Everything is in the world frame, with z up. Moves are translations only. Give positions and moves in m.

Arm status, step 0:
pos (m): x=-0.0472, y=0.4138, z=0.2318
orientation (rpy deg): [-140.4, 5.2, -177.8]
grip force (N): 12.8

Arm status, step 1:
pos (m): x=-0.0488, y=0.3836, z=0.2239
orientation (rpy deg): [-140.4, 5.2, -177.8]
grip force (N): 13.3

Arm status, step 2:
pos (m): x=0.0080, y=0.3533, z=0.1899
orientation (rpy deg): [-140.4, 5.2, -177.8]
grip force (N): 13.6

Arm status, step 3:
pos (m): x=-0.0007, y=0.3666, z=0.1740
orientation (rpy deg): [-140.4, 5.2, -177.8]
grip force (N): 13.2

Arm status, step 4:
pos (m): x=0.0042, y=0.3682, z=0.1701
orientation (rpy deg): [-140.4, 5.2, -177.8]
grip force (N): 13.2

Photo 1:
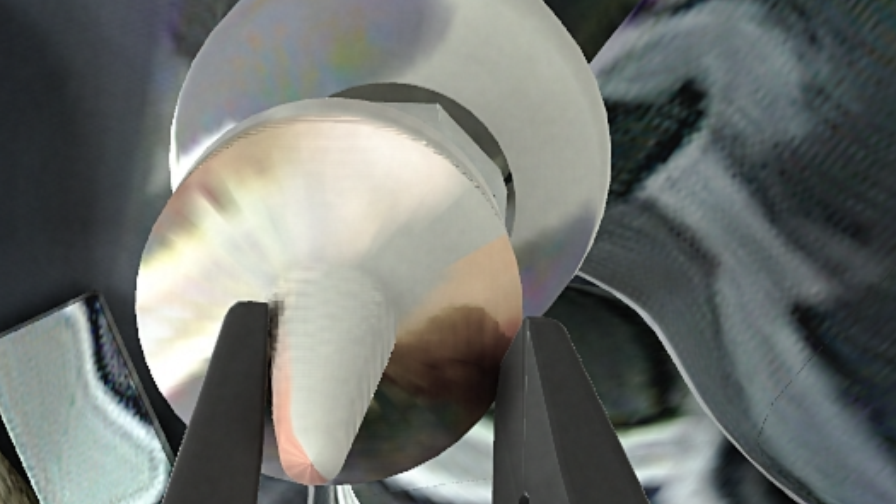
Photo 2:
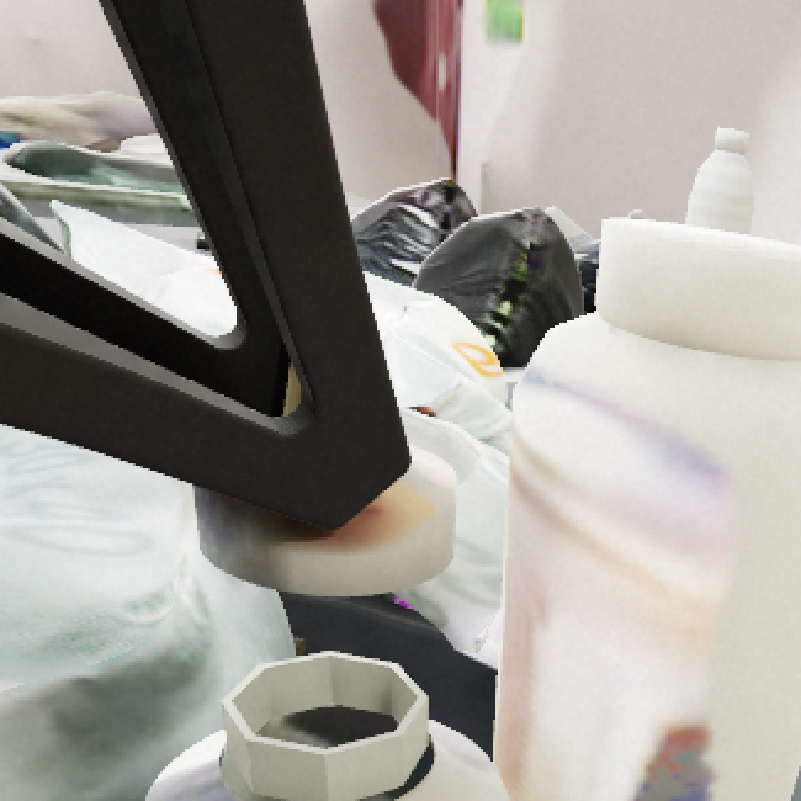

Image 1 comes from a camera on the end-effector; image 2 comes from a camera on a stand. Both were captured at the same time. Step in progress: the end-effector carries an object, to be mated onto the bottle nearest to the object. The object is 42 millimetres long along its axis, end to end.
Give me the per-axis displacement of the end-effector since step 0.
x=0.0514, y=-0.0456, z=-0.0617
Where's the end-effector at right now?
x=0.0042, y=0.3682, z=0.1701
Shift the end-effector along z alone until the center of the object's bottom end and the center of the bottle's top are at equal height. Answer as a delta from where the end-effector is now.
x=0.0000, y=0.0000, z=-0.0234
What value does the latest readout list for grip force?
13.2 N
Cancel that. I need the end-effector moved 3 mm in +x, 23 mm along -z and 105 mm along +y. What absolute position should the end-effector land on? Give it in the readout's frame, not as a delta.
x=0.0072, y=0.4732, z=0.1471
